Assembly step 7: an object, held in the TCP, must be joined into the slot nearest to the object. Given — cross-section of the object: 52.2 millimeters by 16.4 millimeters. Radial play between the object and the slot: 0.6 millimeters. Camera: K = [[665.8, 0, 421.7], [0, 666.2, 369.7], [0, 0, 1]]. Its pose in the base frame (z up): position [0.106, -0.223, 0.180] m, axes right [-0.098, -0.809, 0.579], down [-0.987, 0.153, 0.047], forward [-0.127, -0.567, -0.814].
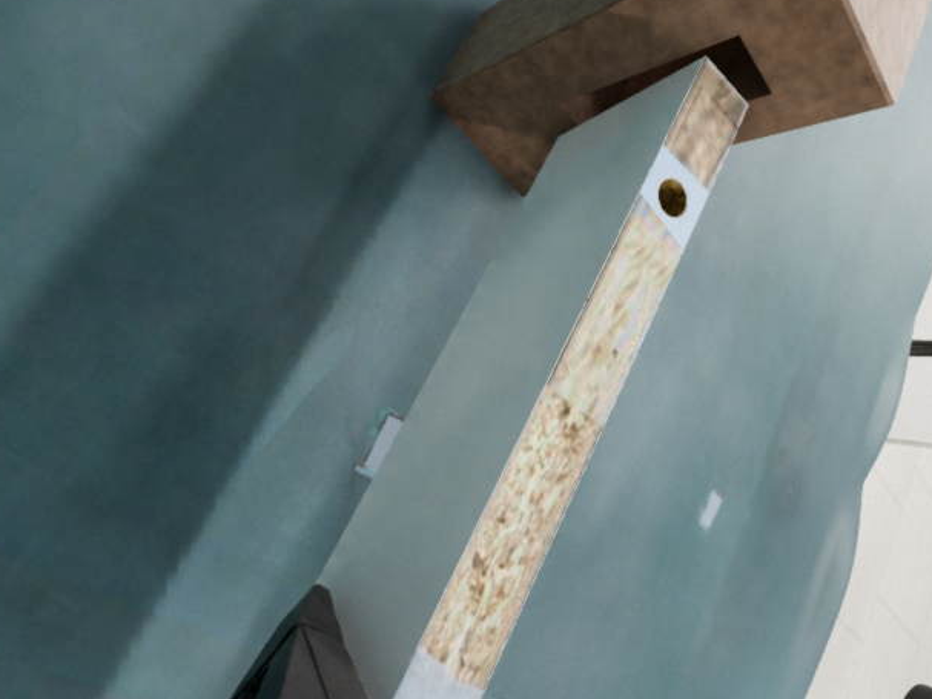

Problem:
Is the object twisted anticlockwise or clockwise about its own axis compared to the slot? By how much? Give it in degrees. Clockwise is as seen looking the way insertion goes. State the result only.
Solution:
anticlockwise, 9 degrees

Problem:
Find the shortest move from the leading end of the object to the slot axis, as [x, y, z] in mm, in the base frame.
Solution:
[0.6, 0.7, 1.7]

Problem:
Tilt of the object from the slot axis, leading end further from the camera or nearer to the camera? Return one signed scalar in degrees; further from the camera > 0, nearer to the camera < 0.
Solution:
-1

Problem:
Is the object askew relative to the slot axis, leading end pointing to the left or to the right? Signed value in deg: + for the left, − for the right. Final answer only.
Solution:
0

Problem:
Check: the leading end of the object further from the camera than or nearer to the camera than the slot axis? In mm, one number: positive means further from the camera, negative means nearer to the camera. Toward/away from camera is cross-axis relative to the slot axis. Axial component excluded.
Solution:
+1.9

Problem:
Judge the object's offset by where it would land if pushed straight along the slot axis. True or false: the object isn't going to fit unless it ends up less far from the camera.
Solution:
True

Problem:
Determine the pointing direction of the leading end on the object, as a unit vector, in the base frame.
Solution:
[0.76, -0.65, 0.01]

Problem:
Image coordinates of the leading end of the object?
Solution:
(642, 122)

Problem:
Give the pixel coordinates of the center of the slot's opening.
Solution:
(656, 99)

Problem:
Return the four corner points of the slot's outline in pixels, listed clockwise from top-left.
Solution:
(561, 103), (739, 35), (772, 93), (594, 146)

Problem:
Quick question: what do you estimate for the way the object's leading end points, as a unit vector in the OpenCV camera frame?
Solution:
[0.46, -0.85, 0.26]

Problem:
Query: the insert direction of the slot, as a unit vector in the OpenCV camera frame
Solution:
[0.46, -0.84, 0.28]

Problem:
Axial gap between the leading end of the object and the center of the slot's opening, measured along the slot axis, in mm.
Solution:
6.9 mm
